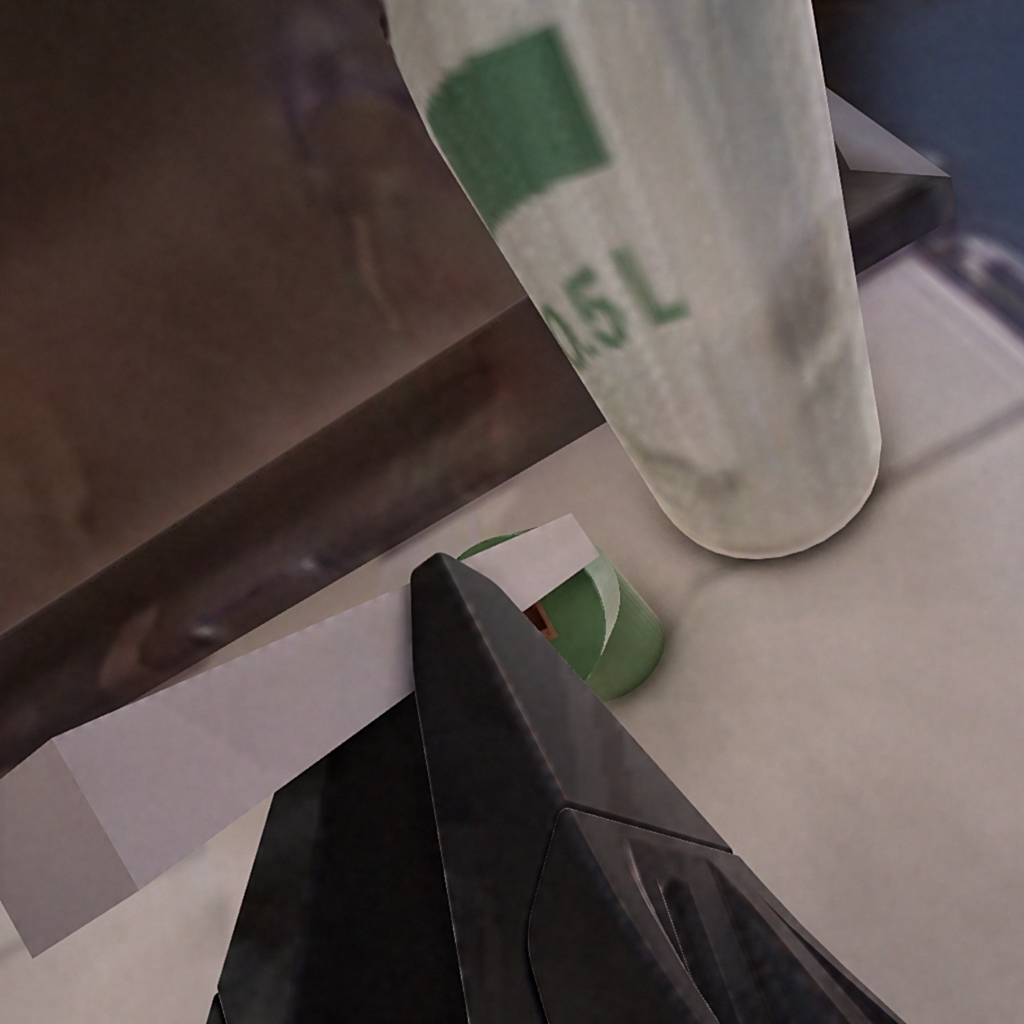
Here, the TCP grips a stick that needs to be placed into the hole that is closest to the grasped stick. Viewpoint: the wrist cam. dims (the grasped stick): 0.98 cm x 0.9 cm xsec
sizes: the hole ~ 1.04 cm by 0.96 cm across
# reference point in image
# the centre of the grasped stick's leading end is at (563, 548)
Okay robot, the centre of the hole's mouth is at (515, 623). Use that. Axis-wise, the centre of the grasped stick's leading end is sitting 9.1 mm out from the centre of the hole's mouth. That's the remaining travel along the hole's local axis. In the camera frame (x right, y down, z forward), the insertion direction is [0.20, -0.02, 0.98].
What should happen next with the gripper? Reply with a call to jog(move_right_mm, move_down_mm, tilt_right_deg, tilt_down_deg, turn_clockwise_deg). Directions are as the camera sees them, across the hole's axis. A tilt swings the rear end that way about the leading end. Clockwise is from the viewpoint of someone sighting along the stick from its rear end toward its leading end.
jog(-10.5, 15.3, 8, -5, 6)

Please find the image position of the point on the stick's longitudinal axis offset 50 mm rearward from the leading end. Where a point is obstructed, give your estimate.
(448, 615)

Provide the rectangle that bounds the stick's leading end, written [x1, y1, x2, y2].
[528, 512, 600, 584]

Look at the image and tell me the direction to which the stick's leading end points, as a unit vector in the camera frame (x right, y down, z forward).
[0.33, -0.11, 0.94]

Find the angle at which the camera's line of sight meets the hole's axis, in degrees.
15°

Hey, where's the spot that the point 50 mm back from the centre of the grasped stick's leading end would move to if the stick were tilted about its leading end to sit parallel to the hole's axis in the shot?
(505, 578)
